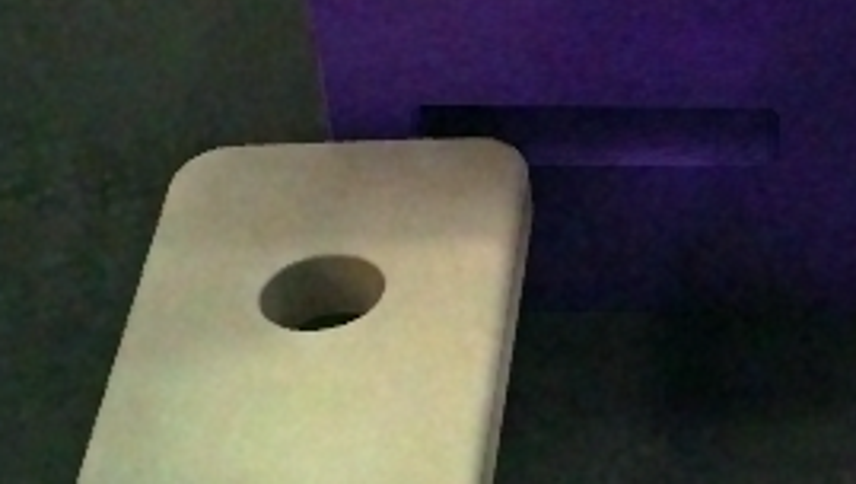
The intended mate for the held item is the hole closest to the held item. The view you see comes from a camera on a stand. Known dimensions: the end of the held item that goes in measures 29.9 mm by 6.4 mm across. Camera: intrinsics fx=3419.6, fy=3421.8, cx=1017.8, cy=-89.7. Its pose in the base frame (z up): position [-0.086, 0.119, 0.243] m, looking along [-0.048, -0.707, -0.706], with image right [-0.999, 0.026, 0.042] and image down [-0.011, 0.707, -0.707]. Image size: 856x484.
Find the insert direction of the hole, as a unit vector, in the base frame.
[0.00, -1.00, 0.00]
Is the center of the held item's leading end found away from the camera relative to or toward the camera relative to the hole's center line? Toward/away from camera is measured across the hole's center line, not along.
Away
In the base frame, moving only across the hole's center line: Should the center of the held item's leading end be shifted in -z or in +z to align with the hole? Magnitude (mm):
2.7 mm +z
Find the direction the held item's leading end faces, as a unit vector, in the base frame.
[-0.01, -0.97, -0.24]
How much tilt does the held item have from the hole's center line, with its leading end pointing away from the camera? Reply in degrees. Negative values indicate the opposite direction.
14
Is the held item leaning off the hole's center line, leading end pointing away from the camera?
Yes
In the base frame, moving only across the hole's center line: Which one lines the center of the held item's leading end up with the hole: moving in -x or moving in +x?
-x
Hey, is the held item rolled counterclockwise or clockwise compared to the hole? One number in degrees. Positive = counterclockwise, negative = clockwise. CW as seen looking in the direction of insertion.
4
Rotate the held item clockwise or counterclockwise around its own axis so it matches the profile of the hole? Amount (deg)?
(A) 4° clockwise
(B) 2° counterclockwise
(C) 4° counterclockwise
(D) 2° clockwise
A
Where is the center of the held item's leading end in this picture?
(356, 165)
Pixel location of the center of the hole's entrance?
(596, 136)
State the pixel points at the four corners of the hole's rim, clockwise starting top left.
(408, 104), (780, 107), (780, 166), (415, 164)
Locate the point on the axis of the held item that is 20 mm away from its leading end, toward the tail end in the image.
(323, 311)
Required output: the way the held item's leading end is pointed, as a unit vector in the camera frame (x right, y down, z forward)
[-0.03, -0.52, 0.85]
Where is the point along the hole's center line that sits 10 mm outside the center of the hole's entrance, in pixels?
(589, 227)
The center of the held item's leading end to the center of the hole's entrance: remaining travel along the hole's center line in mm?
1.1 mm
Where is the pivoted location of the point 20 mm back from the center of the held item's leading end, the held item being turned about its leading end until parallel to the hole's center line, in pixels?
(329, 354)
